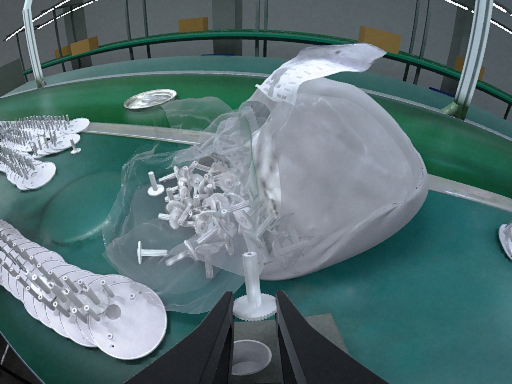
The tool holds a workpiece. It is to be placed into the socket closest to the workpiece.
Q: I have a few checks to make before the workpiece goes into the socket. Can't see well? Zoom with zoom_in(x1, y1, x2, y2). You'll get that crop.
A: zoom_in(160, 204, 340, 384)
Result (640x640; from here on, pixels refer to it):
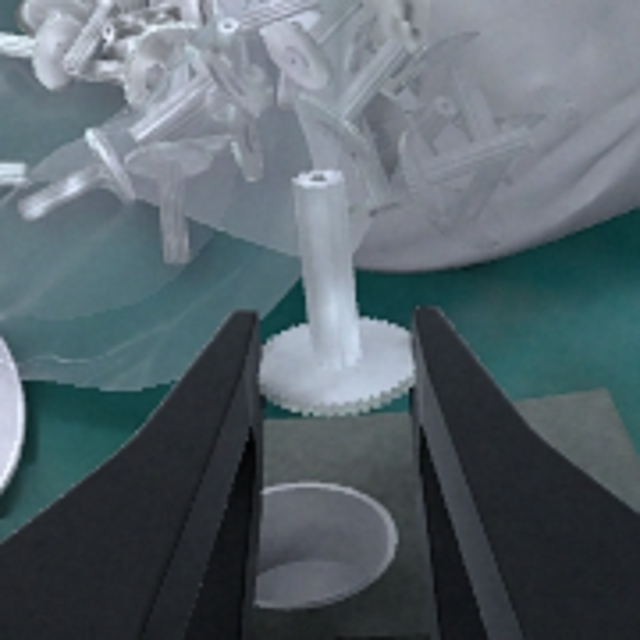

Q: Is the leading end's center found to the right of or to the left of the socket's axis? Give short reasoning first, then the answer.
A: Leading end at (339, 376), socket at (297, 541)
Gap along the axis ≈ 28.2 mm
Pushed straight in, it lands at (356, 536)
Its miss has a component of 59.2 px right
Scale that way ≈ 7.2 px/mm
Offset = 59.2 / 7.2 = 8.2 mm
Answer: Right

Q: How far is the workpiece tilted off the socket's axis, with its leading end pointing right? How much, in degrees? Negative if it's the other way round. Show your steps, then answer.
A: Leading end at (339, 376)
20 mm back along its center line: (324, 236)
If it were straight, that would be at (324, 234)
The difference has a component of 0.0 px right
At about 8.56 px/mm, that's 0.0 / 8.56 = 0.0 mm
Its tail end leans asin(0.0 / 20) = 0° that way
Answer: 0

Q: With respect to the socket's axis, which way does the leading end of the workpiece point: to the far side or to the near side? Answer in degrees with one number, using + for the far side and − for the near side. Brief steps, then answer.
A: If it were straight, the workpiece would be seen about 58° from end-on
It's seen about 56° from end-on
Its tail end leans 58 - 56 = 2° to the near side, so its leading end points to the far side
Answer: 2

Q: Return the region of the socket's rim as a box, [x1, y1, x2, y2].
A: [207, 487, 389, 603]

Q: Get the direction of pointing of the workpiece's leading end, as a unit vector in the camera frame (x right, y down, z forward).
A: [0.08, 0.99, 0.11]
